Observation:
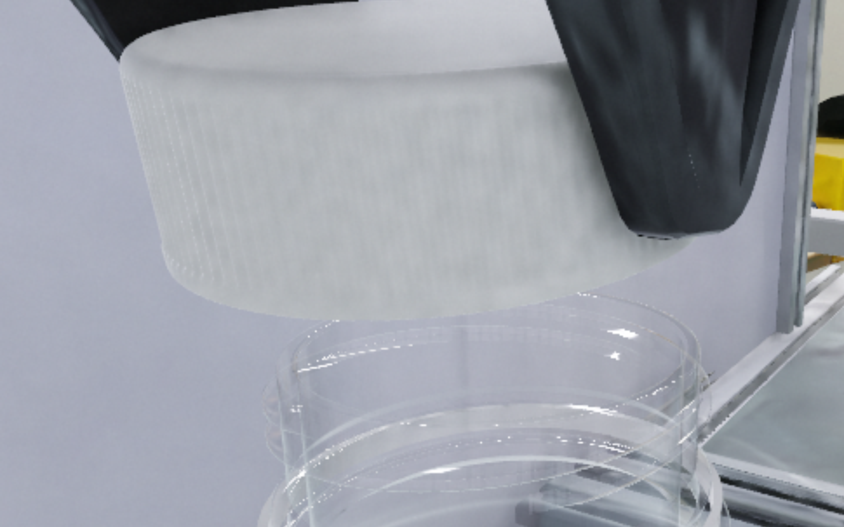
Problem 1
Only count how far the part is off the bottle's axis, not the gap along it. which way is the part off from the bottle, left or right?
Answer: left
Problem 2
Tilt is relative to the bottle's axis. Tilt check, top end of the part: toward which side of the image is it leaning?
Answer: Left
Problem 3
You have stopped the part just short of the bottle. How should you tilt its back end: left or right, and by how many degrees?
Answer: Right, 5°
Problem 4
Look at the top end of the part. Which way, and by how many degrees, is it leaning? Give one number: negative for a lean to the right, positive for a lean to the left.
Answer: +5°
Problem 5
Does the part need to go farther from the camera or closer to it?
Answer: Farther from the camera, by 3.5 mm.
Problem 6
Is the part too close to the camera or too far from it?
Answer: Too close
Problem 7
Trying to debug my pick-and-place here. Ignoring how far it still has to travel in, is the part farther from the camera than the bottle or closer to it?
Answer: Closer
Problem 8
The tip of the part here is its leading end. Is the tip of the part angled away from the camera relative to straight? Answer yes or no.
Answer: yes
